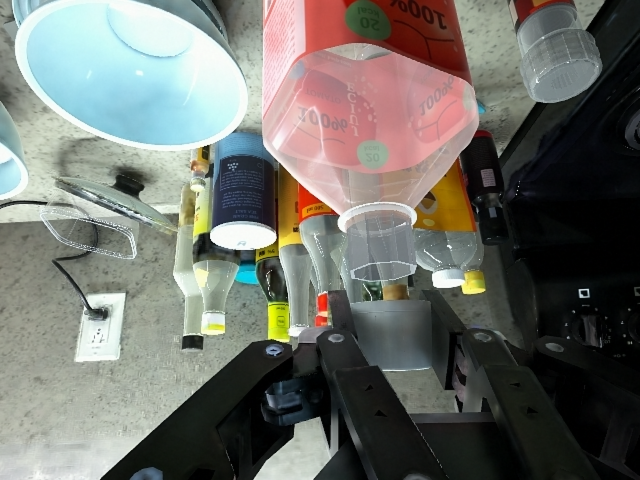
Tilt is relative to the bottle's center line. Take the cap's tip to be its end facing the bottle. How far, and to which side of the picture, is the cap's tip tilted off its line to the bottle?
2° to the right
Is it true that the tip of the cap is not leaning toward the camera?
No
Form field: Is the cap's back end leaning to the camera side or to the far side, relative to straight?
The back end leans 7° to the far side.
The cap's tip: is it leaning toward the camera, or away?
toward
